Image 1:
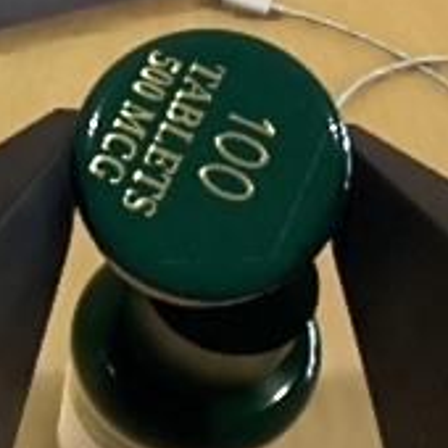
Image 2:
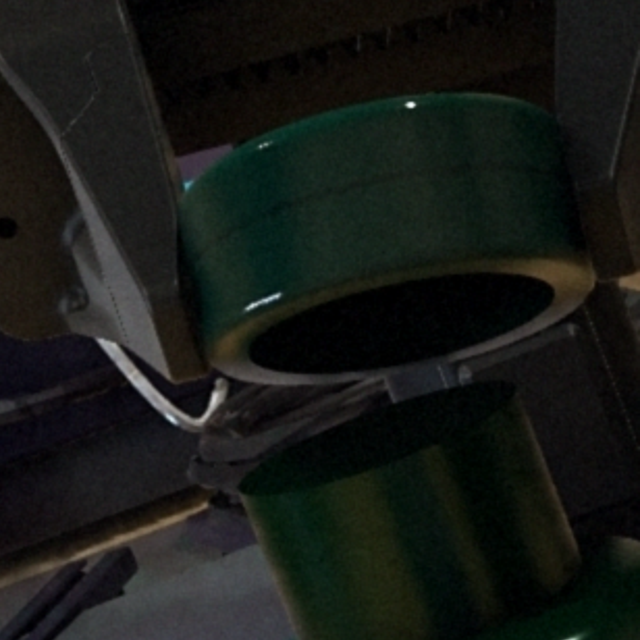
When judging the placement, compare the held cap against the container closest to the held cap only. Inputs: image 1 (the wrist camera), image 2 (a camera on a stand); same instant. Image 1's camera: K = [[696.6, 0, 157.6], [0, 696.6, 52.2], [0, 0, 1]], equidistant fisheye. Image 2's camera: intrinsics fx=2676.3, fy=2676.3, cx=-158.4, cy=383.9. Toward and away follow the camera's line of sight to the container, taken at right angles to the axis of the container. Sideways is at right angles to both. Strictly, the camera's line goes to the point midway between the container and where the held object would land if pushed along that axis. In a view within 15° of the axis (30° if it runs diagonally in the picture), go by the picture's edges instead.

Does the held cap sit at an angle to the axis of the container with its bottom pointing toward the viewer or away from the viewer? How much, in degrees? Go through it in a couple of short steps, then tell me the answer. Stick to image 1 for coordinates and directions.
Bottom at (203, 184)
10 mm back along its center line: (208, 168)
If it were straight, that would be at (216, 143)
The difference has a component of 21.6 px toward the viewer
At about 5.0 px/mm, that's 21.6 / 5.0 = 4.3 mm
Its upper end leans asin(4.3 / 10) = 25° that way, so its bottom points away from the viewer
Answer: Away, 25 deg

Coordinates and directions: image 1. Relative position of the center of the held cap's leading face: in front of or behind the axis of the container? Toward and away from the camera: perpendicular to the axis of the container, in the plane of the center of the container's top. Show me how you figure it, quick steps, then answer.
Image 1: bottom at (203, 184), container at (232, 272)
Image 2: bottom at (400, 326), container at (375, 437)
Let g be the gap along the axis, d the offset away from image 1's camera, and s the offset to the right in image 1
s ≈ -10.0 mm
In image 1 it looks 10.7 mm out along the axis: 0.56 g + 0.83 d + 0.06 s = 10.7
In image 2 it looks 9.7 mm out along the axis: 0.98 g - 0.17 d + 0.08 s = 9.7
Solving: g = 11.7 mm, d = 5.7 mm
Answer: Behind
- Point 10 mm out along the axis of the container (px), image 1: (248, 240)
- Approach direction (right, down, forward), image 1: [-0.16, 0.74, 0.65]
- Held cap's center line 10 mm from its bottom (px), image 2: (380, 234)
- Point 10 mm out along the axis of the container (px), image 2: (341, 350)
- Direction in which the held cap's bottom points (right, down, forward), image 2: [0.14, 0.95, -0.28]
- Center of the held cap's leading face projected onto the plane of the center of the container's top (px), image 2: (441, 432)
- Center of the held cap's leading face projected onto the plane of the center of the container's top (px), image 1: (188, 225)
